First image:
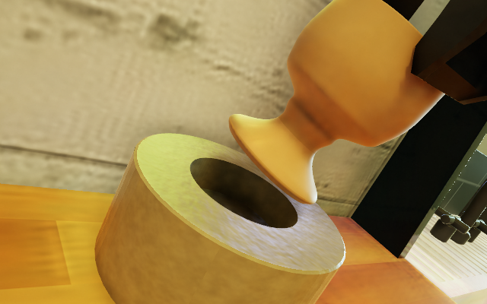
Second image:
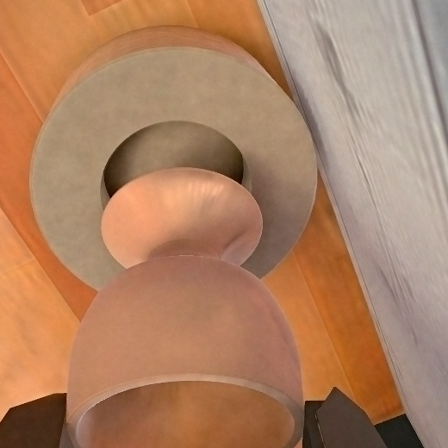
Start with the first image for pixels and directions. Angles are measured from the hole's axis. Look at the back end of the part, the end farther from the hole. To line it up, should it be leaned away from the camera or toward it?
Toward it

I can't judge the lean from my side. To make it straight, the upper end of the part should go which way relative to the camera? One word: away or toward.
toward

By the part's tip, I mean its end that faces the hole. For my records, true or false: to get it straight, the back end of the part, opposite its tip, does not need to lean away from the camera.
True

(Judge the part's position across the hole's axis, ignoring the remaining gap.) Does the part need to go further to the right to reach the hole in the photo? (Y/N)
N

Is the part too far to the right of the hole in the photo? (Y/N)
Y

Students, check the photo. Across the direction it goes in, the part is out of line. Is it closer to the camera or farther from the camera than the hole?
Farther

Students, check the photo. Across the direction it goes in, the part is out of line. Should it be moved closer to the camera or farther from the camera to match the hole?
Closer

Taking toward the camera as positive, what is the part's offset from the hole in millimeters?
-1.9 mm

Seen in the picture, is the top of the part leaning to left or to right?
right

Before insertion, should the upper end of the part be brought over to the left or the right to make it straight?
left
